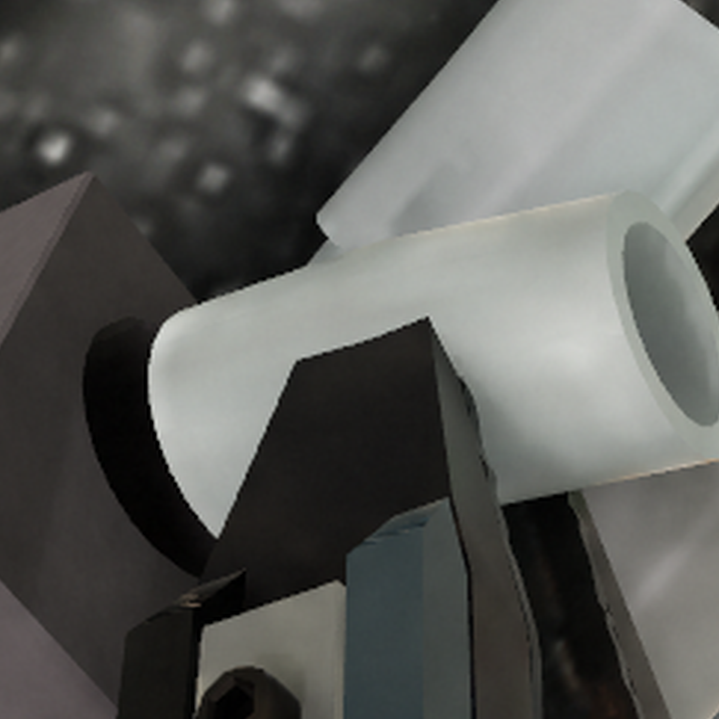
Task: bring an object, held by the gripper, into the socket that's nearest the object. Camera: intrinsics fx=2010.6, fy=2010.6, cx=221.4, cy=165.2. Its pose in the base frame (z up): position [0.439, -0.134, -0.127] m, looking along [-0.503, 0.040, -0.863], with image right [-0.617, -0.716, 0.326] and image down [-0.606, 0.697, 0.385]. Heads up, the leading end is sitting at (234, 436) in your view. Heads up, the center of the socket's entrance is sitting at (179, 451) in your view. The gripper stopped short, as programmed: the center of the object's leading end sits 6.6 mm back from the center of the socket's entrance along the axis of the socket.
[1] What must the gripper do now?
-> Tilt the object's back end 5° toward the top of the picture, pivoting on its leading end. Shift the object 2 mm away from the viewer. Then push it straight in.
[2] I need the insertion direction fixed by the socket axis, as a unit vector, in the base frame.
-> [0.00, 0.82, -0.57]
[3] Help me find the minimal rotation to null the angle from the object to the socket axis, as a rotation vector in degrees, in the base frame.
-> [4, 1, 2]
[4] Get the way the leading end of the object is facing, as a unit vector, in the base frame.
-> [0.04, 0.78, -0.63]
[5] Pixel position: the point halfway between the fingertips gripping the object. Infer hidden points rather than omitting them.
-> (437, 327)
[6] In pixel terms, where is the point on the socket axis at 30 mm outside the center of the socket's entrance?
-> (503, 332)
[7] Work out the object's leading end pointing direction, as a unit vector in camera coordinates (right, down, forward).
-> [-0.79, 0.28, 0.55]
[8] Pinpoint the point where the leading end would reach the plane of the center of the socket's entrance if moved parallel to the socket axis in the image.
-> (167, 460)
